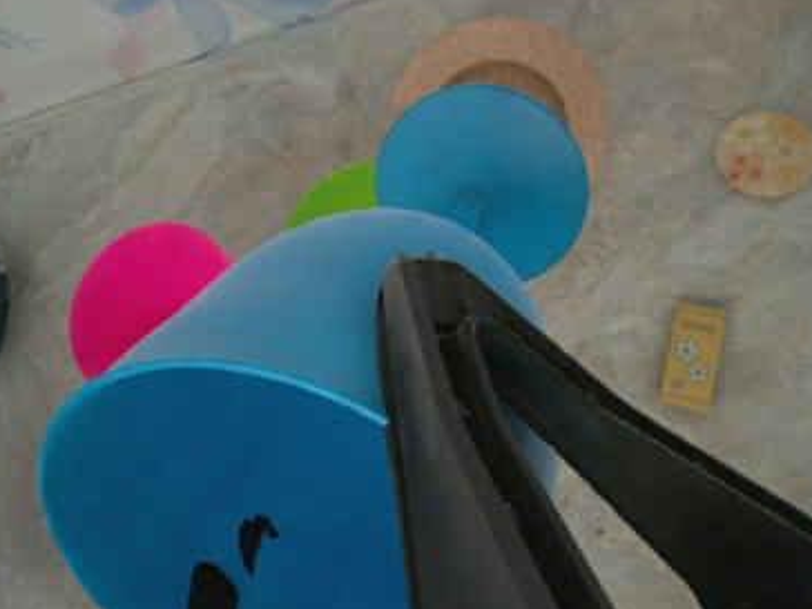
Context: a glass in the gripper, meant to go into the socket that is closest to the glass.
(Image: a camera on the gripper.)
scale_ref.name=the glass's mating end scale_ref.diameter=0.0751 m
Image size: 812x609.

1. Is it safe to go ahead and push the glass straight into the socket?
Not yet. Swing the glass's back end 10 degrees right and 8 degrees toward the top of the picture, pivoting on its leading end. Shift the glass 6.2 mm right and 3.4 mm toward the bottom of the picture. Then slide it straight in.

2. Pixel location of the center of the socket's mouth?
[495, 135]

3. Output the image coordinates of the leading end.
[478, 192]

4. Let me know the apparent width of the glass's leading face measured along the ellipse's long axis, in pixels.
216 px

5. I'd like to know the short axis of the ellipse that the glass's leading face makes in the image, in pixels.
200 px

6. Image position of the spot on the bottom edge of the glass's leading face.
[476, 287]

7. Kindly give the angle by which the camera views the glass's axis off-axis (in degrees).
24 degrees

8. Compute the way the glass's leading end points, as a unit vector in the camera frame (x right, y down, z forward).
[0.28, -0.48, 0.83]

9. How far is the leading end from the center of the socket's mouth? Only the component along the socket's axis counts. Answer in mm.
Hard to tell when looking along the axis: probably 147 to 188 mm. A side view would settle it.

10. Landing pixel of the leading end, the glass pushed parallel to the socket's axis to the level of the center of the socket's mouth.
[484, 129]

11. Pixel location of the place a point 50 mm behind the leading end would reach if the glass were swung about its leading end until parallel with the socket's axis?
[474, 233]
